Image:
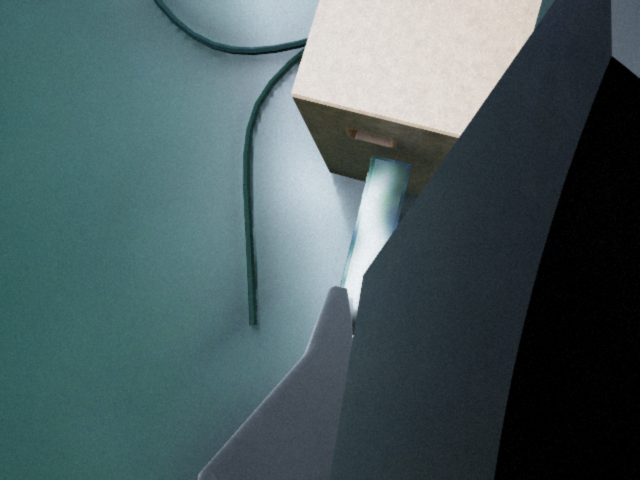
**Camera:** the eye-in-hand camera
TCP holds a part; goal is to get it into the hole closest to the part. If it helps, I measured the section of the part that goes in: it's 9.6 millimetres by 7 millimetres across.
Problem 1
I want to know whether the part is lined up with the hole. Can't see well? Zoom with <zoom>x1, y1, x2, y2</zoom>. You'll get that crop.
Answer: <zoom>250, 90, 490, 330</zoom>
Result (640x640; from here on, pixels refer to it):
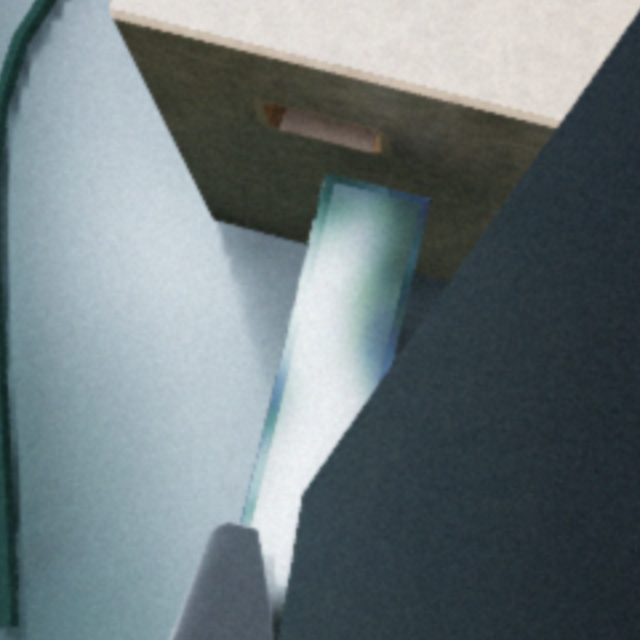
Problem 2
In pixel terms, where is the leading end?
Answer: [377, 189]
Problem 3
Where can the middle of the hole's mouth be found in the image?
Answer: [322, 128]
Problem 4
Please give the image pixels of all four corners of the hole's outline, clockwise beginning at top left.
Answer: [262, 101], [378, 131], [381, 155], [269, 126]
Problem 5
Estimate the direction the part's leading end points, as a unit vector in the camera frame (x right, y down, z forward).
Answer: [0.29, -0.95, 0.09]
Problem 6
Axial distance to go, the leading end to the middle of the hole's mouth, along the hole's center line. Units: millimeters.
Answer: 4 mm
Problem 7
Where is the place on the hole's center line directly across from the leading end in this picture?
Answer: [309, 174]
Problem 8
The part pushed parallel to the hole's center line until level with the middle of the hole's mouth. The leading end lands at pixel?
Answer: [390, 143]
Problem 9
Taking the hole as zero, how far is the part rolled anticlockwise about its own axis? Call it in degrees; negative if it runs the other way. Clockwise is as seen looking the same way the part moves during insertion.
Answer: -8.2
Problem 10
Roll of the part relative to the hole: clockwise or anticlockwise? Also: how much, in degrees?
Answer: 8.2° clockwise
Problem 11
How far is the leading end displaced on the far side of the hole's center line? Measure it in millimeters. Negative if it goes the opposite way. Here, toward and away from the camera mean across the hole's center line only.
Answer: -2
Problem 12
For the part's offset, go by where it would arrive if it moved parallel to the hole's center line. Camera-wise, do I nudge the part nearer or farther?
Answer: farther
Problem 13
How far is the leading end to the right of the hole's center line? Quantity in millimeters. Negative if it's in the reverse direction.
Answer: 6
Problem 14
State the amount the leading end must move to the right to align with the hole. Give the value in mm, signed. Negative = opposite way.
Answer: -6
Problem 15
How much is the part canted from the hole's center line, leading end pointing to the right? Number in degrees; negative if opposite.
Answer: 0.5
